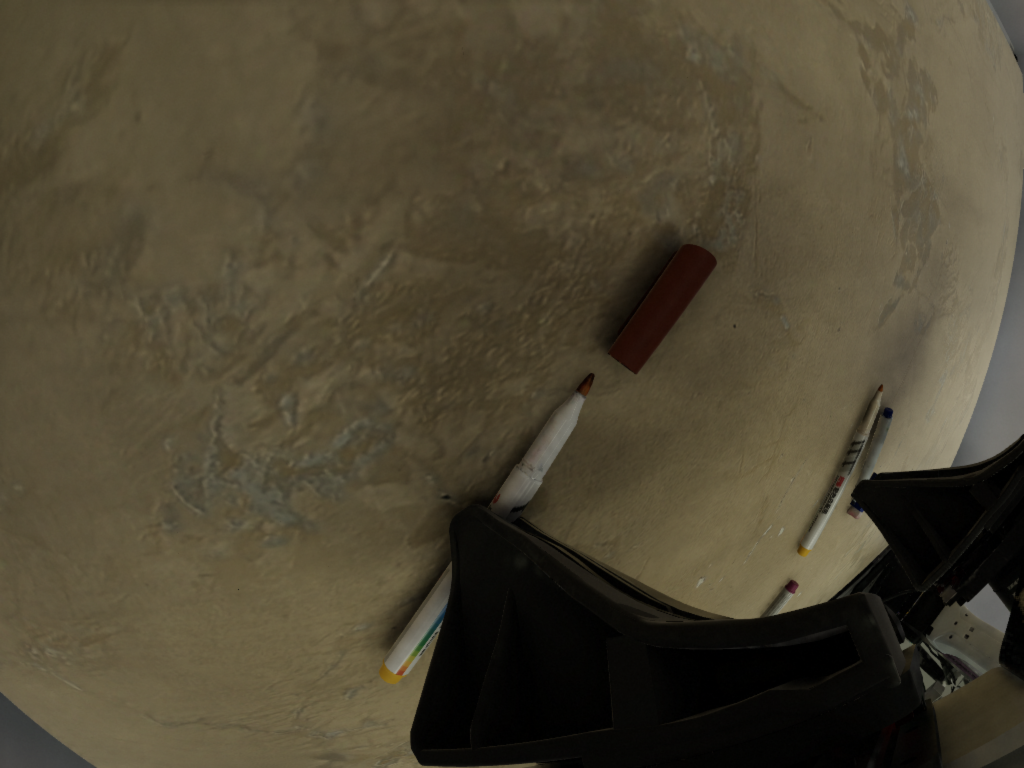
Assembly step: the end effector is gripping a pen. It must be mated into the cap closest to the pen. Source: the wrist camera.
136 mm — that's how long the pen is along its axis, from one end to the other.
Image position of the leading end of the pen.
[593, 373]
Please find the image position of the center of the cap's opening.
[621, 363]
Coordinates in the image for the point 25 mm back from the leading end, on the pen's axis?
[549, 442]
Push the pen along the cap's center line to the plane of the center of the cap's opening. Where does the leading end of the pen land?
[607, 353]
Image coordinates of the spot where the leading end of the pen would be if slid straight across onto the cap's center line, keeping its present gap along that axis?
[606, 384]
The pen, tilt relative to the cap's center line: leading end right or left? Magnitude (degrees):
5 deg left
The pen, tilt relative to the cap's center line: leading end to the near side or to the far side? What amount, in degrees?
4 deg to the far side
